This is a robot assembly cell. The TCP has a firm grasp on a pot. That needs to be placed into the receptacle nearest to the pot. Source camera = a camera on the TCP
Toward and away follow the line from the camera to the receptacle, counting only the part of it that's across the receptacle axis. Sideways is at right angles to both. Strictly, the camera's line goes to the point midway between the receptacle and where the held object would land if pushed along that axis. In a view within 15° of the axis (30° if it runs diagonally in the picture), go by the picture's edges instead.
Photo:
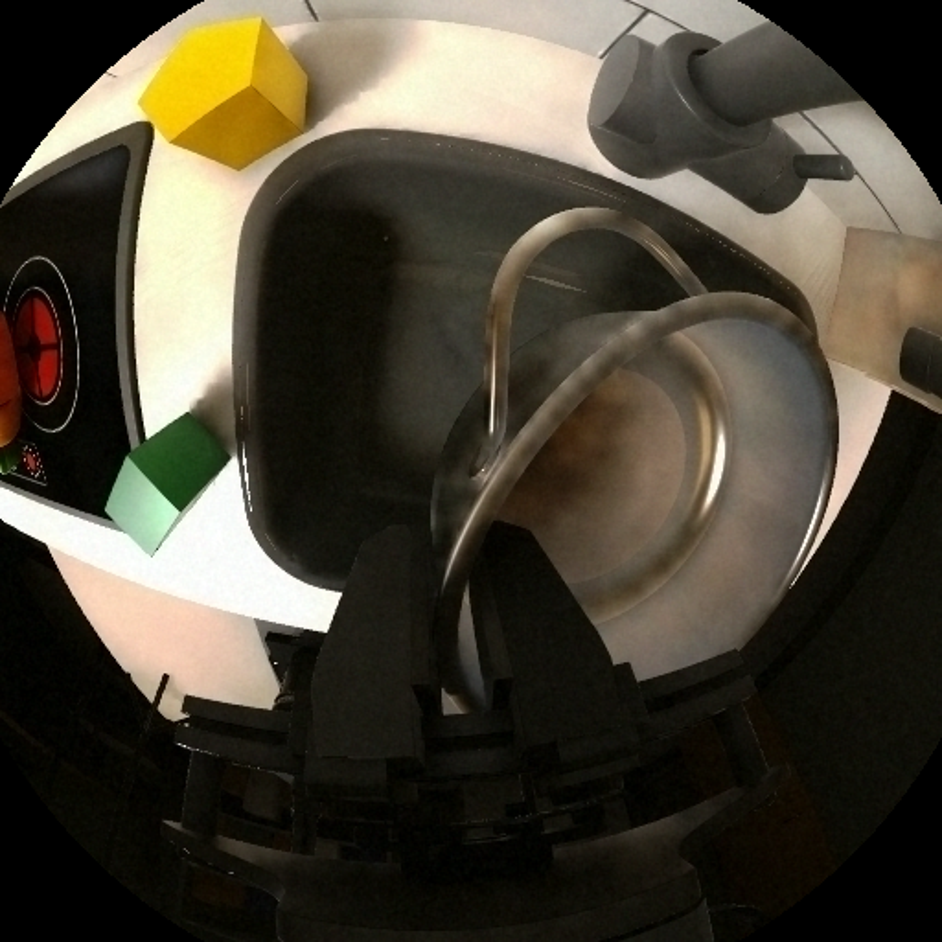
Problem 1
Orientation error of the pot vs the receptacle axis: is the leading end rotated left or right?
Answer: left
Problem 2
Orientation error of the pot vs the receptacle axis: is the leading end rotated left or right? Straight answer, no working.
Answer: left
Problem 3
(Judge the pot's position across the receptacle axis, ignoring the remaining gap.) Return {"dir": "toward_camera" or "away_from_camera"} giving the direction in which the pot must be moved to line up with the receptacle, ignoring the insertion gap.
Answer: {"dir": "toward_camera"}
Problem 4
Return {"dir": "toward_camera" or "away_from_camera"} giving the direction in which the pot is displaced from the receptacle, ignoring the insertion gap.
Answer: {"dir": "away_from_camera"}
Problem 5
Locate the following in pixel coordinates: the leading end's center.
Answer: (597, 487)
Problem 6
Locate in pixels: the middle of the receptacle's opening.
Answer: (568, 440)
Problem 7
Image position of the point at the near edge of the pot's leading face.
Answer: (514, 374)
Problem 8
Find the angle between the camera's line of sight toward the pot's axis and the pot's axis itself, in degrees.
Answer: 41.0°
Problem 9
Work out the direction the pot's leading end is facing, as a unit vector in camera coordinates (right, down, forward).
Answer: [-0.22, -0.38, 0.90]
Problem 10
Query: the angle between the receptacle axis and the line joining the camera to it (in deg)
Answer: 30.2°
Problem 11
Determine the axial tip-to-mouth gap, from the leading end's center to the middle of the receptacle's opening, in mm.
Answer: 15.5 mm
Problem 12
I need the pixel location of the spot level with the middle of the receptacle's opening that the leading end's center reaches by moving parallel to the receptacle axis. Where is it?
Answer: (582, 465)
